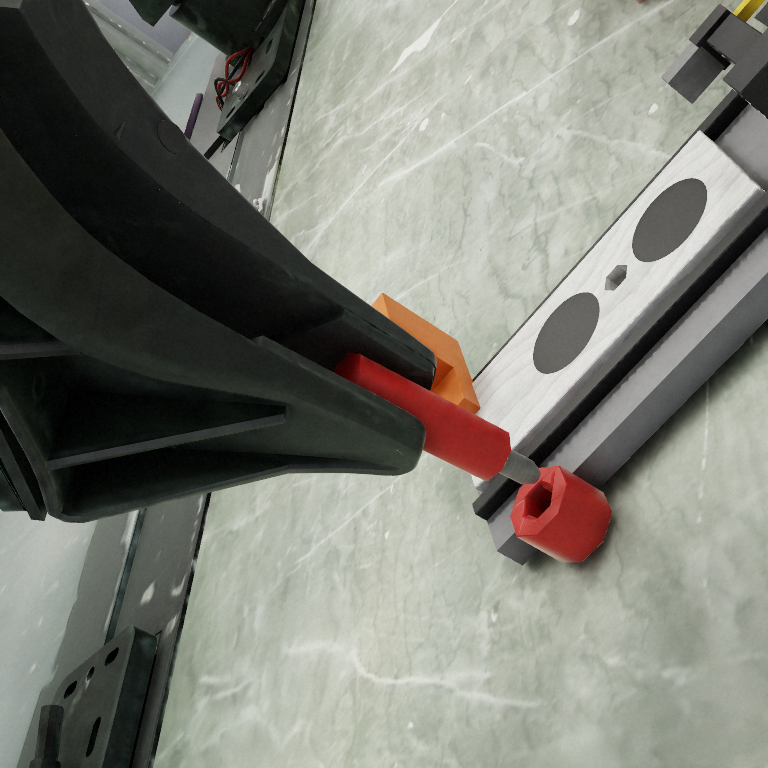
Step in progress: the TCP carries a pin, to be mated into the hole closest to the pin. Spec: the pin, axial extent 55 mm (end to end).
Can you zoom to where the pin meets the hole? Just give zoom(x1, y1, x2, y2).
zoom(430, 360, 630, 560)
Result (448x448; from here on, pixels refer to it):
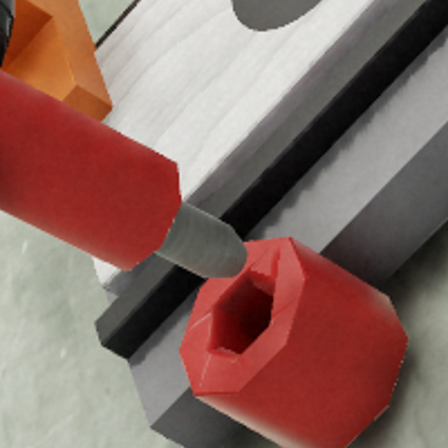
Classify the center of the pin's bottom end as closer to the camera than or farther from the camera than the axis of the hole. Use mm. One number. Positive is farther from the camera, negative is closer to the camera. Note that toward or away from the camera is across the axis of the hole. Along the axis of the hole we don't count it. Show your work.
Leading end at (236, 261), hole at (240, 315)
Gap along the axis ≈ 5.3 mm
Pushed straight in, it lands at (274, 284)
Its miss has a component of 13.2 px closer to the camera
Scale that way ≈ 5.37 px/mm
Offset = 13.2 / 5.37 = 2.5 mm
Answer: -2.5
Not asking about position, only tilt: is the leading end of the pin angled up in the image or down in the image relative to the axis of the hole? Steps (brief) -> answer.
Leading end at (236, 261)
20 mm back along its center line: (88, 186)
If it were straight, that would be at (90, 173)
The difference has a component of 12.0 px down in the image
At about 10.06 px/mm, that's 12.0 / 10.06 = 1.2 mm
Its back end leans asin(1.2 / 20) = 3° that way, so its leading end points up in the image
Answer: Up
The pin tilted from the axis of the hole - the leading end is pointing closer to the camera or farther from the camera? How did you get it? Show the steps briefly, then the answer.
If it were straight, the pin would be seen about 57° from end-on
It's seen about 55° from end-on
Its back end leans 57 - 55 = 2° closer to the camera, so its leading end points farther from the camera
Answer: Farther
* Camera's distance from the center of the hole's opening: 28.0 cm
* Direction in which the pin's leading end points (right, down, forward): [0.79, 0.41, 0.45]
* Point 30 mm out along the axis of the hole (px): (21, 185)
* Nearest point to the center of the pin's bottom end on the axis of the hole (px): (203, 293)
